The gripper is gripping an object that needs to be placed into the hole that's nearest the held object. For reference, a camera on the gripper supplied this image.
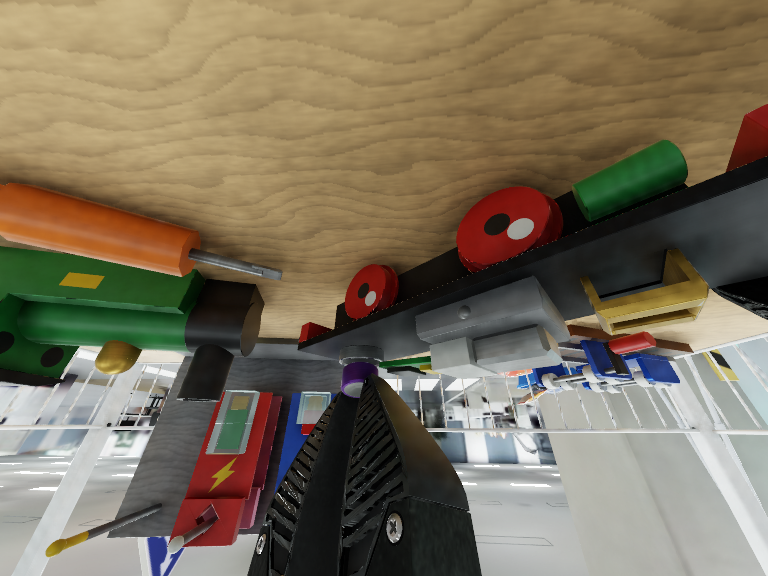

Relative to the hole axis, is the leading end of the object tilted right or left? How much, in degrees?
0°

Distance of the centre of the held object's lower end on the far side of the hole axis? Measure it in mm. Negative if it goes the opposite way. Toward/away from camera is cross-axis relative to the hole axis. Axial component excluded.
0
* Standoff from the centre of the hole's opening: 4 mm

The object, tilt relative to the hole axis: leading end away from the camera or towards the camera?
Away
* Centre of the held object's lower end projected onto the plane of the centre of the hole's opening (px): [361, 362]
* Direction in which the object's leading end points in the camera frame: [-0.03, -0.65, 0.76]
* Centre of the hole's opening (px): [361, 362]
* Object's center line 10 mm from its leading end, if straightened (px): [359, 392]
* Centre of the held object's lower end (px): [360, 370]
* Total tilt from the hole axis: 19°
